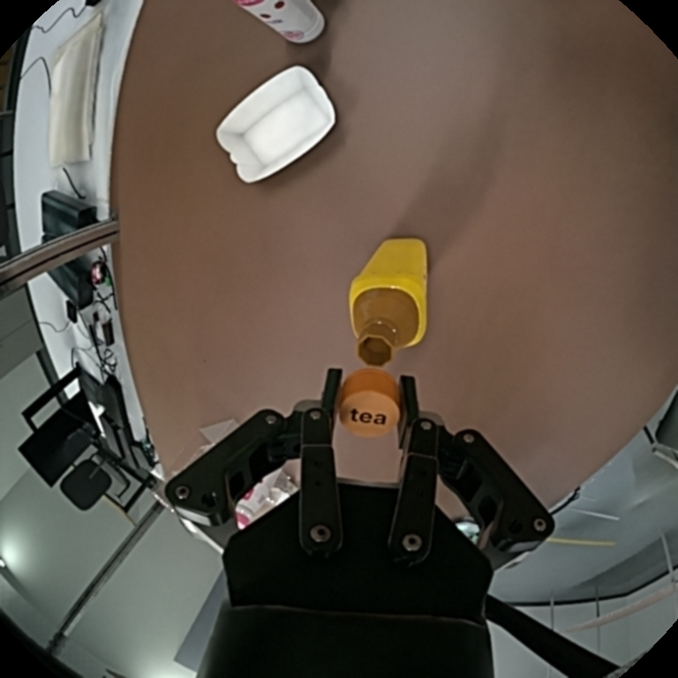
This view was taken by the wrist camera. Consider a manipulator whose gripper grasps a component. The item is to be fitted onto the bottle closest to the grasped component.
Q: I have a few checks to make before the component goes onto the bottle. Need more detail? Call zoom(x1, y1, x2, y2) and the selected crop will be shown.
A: zoom(320, 300, 450, 430)
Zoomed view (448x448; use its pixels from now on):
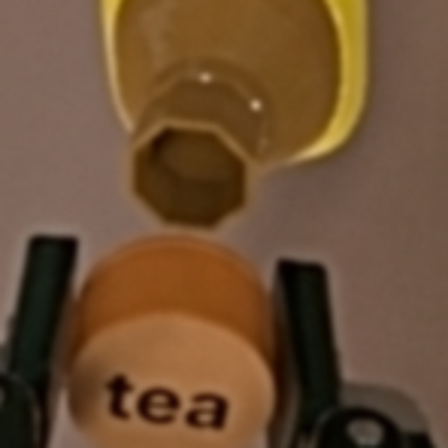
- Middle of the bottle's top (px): (189,178)
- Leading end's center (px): (173,313)
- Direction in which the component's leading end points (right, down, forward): [0.11, -0.46, 0.88]
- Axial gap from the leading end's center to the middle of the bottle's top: 35.7 mm
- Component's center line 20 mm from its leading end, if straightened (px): (146,399)
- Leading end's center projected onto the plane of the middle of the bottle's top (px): (210,191)

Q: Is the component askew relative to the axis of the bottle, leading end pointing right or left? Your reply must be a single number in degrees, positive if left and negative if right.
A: +9

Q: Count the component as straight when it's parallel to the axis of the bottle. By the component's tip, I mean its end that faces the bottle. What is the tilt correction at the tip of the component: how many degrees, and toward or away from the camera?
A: 5° toward the camera

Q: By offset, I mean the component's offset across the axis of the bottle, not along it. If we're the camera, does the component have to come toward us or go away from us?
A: toward us

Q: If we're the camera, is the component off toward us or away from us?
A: away from us
